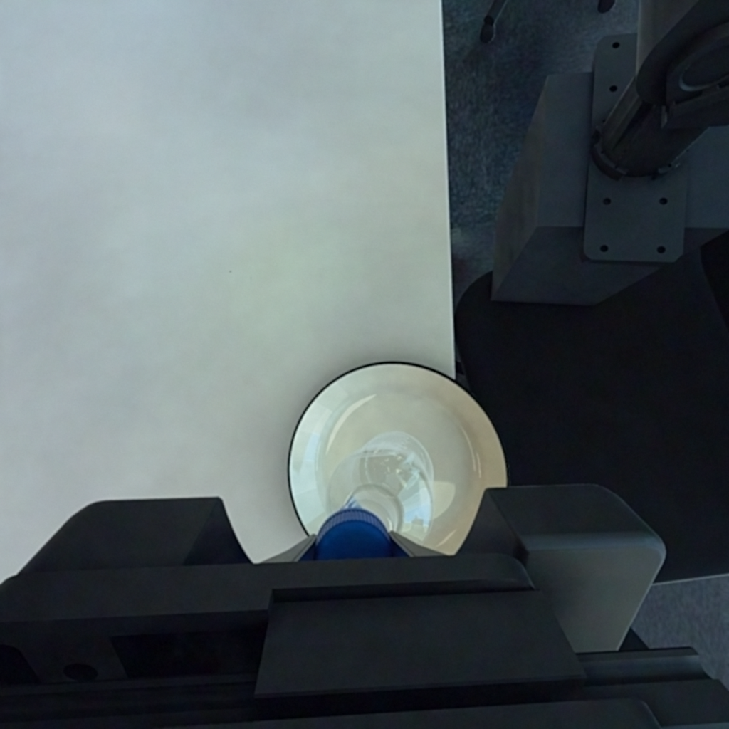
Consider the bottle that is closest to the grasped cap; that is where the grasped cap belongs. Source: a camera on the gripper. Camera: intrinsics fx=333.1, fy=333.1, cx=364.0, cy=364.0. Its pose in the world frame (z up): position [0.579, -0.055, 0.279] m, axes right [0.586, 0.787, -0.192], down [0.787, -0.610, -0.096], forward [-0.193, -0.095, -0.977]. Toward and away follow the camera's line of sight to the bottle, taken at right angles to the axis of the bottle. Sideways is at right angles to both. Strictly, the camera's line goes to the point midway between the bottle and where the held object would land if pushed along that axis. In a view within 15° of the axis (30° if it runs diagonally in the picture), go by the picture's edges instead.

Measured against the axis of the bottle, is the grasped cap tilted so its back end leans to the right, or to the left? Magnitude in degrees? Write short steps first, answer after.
Leading end at (352, 546)
10 mm back along its center line: (353, 556)
If it were straight, that would be at (347, 557)
The difference has a component of 5.4 px to the right
At about 2.6 px/mm, that's 5.4 / 2.6 = 2.1 mm
Its back end leans asin(2.1 / 10) = 12° that way, so its leading end points to the left
So: 12° right
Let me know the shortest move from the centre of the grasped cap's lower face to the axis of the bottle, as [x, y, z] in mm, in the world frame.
[0.0, 3.4, 0.0]
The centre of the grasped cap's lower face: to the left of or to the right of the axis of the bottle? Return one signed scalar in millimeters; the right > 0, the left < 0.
-1.5
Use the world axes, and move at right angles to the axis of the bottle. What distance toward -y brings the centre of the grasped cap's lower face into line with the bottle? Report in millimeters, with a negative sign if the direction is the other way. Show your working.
Move to the right ≈ 1.5 mm, along [0.90, 0.44, 0.00]
Move away from the viewer ≈ -3.0 mm, along [0.44, -0.90, 0.00]
y: 1.5 × 0.44 + -3.0 × -0.9 = 3.4 mm
So: -3.4
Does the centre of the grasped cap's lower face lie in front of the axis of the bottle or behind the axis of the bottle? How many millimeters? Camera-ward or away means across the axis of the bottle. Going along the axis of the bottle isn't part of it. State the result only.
3.0 mm behind
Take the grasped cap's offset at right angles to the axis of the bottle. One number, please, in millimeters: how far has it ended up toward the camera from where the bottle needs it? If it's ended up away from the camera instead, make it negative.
-3.0 mm
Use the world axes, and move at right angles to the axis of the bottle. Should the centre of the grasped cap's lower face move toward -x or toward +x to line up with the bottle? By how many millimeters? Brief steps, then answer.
Move to the right ≈ 1.5 mm, along [0.90, 0.44, 0.00]
Move away from the viewer ≈ -3.0 mm, along [0.44, -0.90, 0.00]
x: 1.5 × 0.9 + -3.0 × 0.44 = 0.0 mm
So: 0.0 mm
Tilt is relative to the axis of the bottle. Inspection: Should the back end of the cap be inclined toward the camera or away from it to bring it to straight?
The back end should be inclined 8° away from the camera.
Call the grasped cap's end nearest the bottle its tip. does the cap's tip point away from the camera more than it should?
yes
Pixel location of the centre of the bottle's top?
(365, 528)
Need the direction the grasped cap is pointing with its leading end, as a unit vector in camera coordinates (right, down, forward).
[-0.05, 0.12, 0.99]
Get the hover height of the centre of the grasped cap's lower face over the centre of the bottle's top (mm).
14.2
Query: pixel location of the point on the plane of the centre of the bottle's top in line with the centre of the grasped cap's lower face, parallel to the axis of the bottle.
(359, 532)
